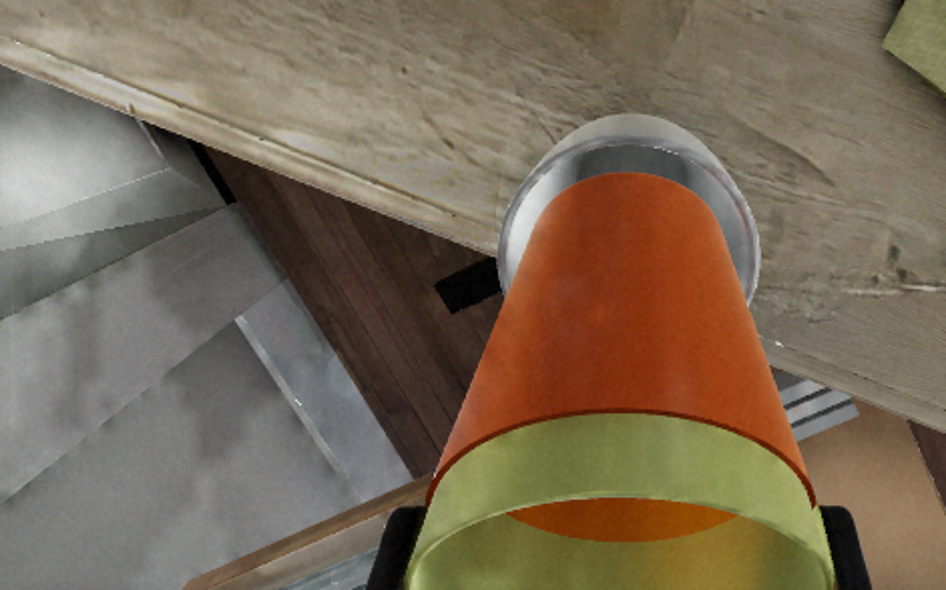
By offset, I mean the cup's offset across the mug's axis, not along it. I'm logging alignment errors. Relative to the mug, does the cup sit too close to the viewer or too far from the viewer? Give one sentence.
It sits too close to the viewer.

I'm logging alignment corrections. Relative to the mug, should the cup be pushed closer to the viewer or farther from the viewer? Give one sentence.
It should be pushed farther from the viewer.

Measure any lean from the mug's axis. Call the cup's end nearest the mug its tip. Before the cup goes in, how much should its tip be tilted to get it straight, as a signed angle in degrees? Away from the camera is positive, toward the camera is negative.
+19.0°

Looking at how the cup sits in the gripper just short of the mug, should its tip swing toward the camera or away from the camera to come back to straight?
Its tip should swing 19.0° away from the camera.

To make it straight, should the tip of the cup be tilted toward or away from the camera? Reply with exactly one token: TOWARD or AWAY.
AWAY
